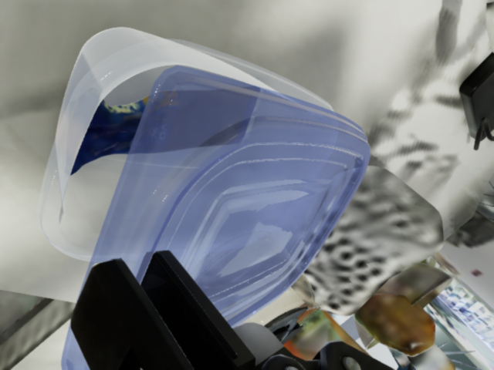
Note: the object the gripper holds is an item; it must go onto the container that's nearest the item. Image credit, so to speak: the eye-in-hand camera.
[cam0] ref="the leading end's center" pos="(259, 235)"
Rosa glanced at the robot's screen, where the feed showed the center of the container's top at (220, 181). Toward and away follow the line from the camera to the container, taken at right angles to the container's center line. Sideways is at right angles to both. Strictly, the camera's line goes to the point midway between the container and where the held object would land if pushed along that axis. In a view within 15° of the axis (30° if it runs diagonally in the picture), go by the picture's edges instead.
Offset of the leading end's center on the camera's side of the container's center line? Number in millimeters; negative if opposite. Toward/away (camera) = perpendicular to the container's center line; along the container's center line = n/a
1.0
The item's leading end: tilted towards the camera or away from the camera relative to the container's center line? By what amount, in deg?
towards, 4.9°
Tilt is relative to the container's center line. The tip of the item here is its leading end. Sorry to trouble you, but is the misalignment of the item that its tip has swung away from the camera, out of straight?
No
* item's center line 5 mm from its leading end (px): (267, 242)
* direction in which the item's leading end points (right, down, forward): [-0.70, -0.53, 0.48]
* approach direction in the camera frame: [-0.51, -0.64, 0.57]
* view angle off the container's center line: 51.9°
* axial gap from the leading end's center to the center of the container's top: 38.4 mm
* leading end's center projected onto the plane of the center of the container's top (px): (219, 181)
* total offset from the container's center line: 1.2 mm
